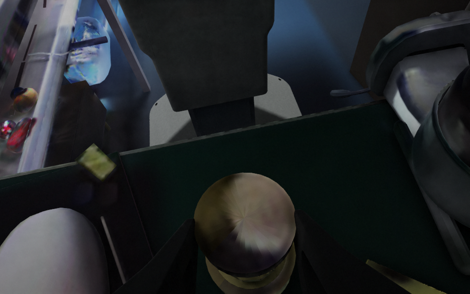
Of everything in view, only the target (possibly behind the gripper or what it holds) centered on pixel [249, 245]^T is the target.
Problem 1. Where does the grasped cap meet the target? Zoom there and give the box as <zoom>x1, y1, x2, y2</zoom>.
<zoom>160, 104, 350, 294</zoom>
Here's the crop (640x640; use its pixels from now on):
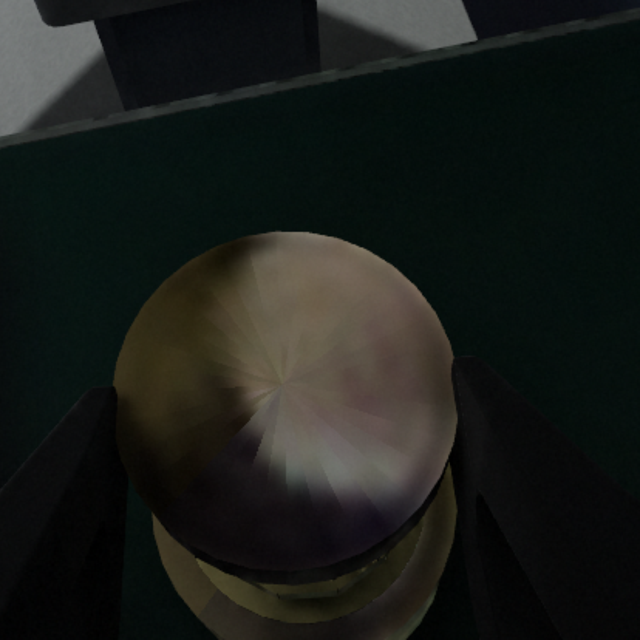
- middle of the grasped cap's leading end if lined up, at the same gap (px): [280, 391]
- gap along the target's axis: 39.2 mm
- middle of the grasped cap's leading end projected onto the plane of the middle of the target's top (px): [305, 491]
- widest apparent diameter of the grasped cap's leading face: 328 px
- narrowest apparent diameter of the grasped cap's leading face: 321 px
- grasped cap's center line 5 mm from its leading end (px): [284, 394]
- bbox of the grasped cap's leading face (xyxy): [126, 261, 452, 585]
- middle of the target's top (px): [299, 477]
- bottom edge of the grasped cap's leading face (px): [291, 585]
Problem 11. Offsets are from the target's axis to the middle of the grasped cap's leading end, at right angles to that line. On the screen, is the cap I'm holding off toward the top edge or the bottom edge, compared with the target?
bottom
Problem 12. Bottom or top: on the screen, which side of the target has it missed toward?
bottom
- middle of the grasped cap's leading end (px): [287, 408]
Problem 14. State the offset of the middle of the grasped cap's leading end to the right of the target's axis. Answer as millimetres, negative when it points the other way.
0.8
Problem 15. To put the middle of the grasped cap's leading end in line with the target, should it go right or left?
left
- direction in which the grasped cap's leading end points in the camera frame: [0.10, 0.55, 0.83]
